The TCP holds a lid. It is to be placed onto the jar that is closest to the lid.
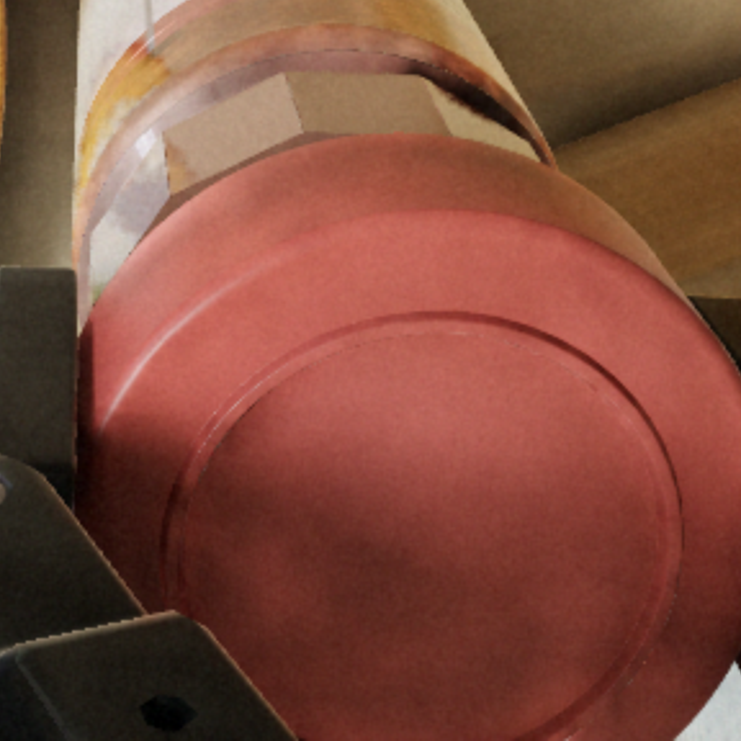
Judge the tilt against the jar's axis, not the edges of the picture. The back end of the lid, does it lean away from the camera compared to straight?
No

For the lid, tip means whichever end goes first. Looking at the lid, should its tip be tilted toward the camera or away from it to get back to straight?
toward

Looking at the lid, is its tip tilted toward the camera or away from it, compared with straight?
away

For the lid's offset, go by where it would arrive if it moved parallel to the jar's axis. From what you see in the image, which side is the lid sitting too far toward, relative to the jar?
The right

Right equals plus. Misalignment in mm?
0.7 mm

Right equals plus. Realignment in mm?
-0.7 mm

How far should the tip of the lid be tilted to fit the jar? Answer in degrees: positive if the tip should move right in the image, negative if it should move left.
+2°

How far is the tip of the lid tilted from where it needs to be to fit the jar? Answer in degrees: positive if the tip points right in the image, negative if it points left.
-2°
